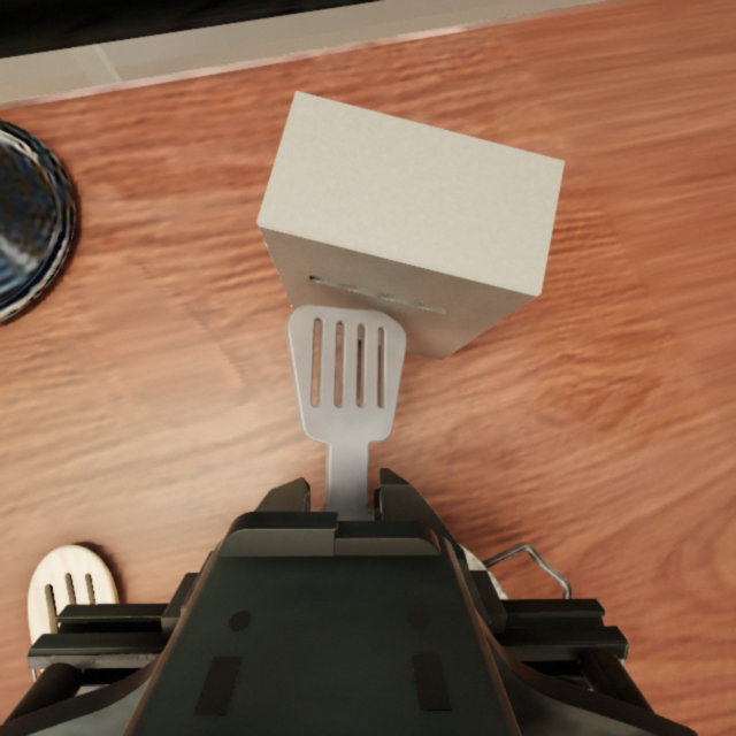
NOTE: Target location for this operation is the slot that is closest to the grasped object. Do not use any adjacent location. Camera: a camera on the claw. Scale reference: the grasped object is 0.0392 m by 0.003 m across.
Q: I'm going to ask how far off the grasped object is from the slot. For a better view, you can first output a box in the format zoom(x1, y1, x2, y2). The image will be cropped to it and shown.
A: zoom(160, 260, 490, 590)
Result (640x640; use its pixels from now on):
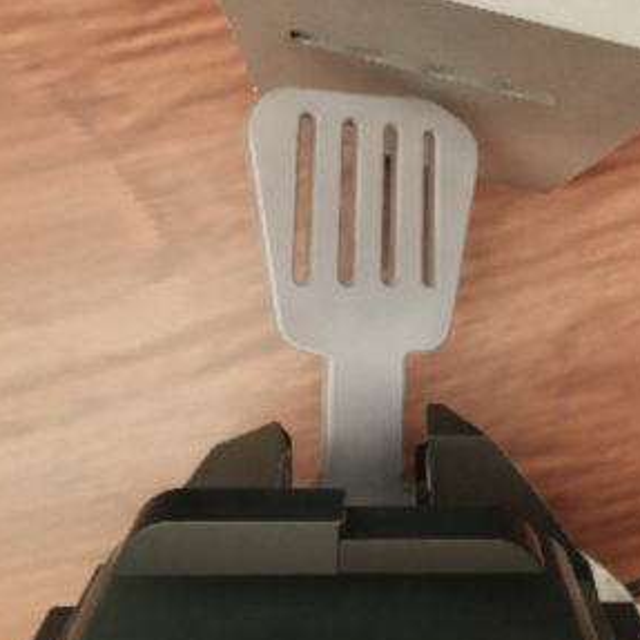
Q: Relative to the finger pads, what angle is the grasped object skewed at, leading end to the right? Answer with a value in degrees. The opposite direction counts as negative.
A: 1
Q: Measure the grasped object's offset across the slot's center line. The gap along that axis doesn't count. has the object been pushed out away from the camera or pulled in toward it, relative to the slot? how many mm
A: pushed out away from the camera, 9 mm
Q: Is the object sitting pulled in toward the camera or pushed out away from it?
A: Pushed out away from the camera, 9 mm.
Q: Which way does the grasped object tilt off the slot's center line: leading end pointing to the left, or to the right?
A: left
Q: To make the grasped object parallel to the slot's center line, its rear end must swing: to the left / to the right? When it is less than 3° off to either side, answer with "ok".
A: left
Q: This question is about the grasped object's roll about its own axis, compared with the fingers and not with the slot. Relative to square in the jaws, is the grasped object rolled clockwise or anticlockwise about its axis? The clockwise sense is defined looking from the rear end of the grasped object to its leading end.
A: clockwise
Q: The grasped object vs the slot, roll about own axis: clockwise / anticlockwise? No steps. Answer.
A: clockwise
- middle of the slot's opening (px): (425, 68)
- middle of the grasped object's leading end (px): (369, 90)
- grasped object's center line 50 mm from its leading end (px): (361, 420)
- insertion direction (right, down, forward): [0.23, -0.96, 0.15]
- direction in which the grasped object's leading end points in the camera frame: [0.02, -0.99, 0.13]
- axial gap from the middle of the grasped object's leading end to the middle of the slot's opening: 3 mm
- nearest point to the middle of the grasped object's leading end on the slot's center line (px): (421, 86)
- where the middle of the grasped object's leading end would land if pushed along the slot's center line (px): (373, 73)
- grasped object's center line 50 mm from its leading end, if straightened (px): (288, 411)
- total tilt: 12°
